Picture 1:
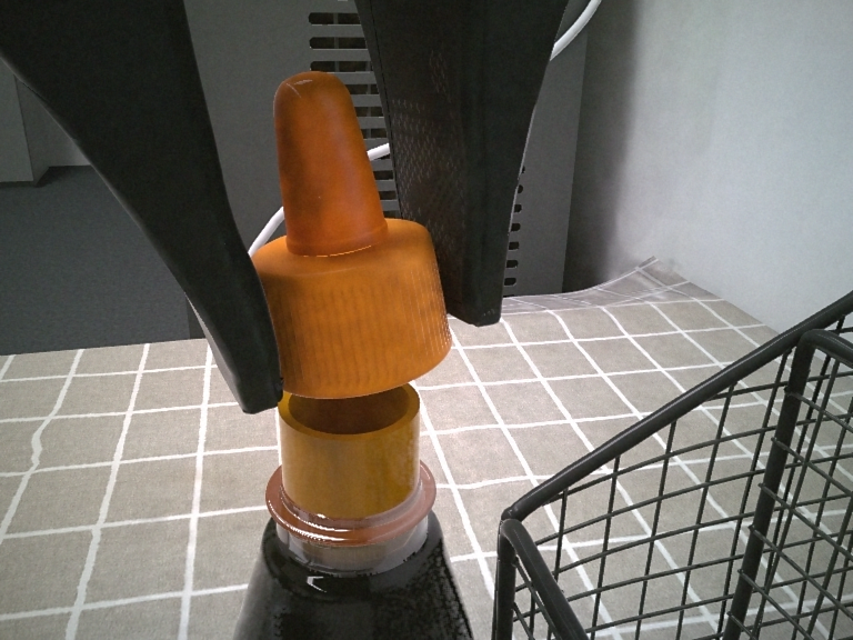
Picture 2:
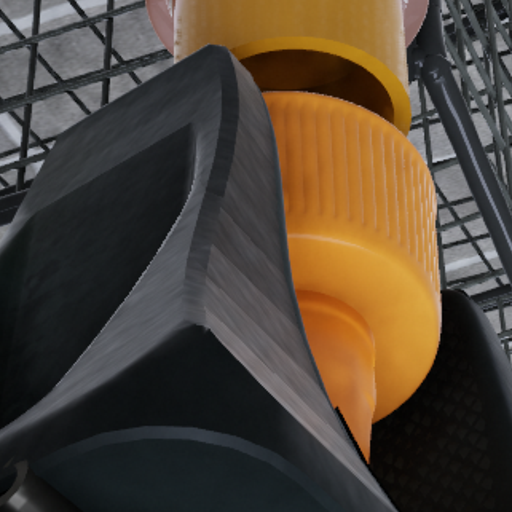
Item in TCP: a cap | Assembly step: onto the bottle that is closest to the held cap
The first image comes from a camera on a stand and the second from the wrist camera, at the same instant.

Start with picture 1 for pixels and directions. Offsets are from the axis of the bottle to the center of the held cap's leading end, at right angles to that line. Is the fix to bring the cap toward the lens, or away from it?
Away from the lens, 2.1 mm.

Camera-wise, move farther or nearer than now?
Farther

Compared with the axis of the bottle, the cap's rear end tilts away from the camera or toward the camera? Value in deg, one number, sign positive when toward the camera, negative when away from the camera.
-3

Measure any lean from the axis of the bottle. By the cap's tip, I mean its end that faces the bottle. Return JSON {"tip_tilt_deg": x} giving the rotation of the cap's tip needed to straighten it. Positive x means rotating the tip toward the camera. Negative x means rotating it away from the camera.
{"tip_tilt_deg": -3}

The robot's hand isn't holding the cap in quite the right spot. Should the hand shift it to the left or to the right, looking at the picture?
It should shift it to the left.

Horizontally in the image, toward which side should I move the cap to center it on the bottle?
The left.
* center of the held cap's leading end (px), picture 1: (360,354)
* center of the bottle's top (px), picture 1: (349,401)
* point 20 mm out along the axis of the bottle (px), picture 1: (347,297)
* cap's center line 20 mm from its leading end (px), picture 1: (339,241)
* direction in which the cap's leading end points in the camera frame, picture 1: [0.13, 0.92, 0.38]
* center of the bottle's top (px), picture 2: (293,121)
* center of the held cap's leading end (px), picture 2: (282,211)
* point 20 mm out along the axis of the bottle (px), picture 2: (300,270)
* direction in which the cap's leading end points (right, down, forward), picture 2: [-0.10, -0.68, 0.73]
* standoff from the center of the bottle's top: 10.3 mm
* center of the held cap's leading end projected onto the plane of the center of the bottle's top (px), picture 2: (279,136)
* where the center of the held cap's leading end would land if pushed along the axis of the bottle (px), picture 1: (360,407)
